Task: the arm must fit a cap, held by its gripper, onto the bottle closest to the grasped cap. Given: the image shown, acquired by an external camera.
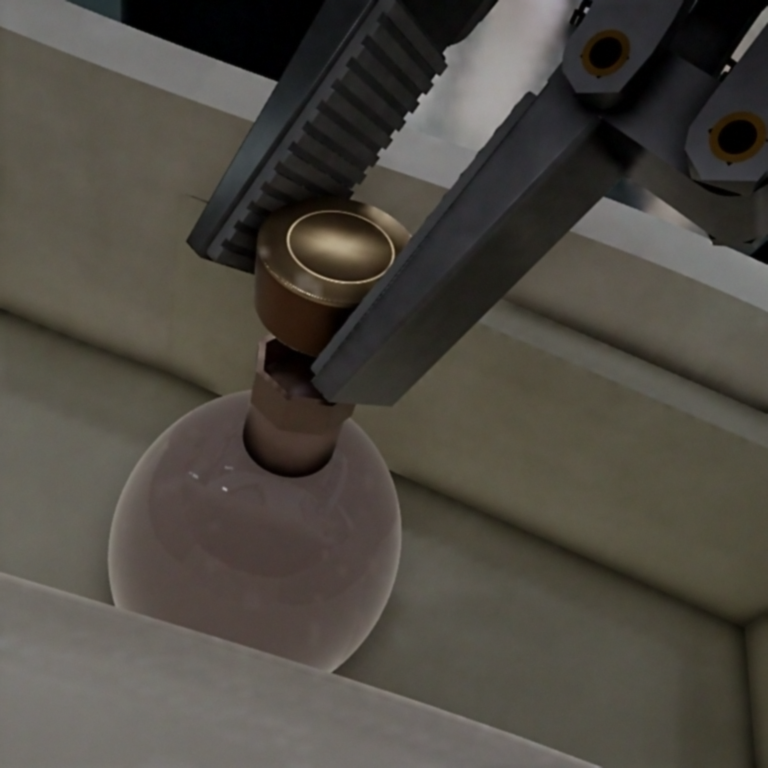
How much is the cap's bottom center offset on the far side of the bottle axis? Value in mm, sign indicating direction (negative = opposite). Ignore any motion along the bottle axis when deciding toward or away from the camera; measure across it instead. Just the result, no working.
-1
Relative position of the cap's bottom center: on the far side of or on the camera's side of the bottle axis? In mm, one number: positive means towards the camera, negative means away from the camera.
1
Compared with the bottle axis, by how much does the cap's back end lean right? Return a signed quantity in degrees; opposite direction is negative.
-4
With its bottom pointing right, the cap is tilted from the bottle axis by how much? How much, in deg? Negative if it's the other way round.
4
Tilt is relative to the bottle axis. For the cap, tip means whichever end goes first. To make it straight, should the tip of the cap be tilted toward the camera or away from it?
The tip should be tilted 4° toward the camera.
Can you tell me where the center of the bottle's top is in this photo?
(311, 363)
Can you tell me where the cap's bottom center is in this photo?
(329, 303)
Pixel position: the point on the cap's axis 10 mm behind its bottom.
(337, 264)
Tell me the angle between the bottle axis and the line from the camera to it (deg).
45
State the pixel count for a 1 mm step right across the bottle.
4.8
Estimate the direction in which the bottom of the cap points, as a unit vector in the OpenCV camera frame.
[-0.20, 0.62, 0.76]
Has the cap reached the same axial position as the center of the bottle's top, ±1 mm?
No
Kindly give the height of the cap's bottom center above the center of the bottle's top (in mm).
18
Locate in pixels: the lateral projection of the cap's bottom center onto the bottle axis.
(328, 301)
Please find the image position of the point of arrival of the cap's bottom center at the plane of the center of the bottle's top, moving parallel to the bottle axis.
(311, 365)
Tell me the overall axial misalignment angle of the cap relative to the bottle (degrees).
5
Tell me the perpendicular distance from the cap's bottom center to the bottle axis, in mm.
1
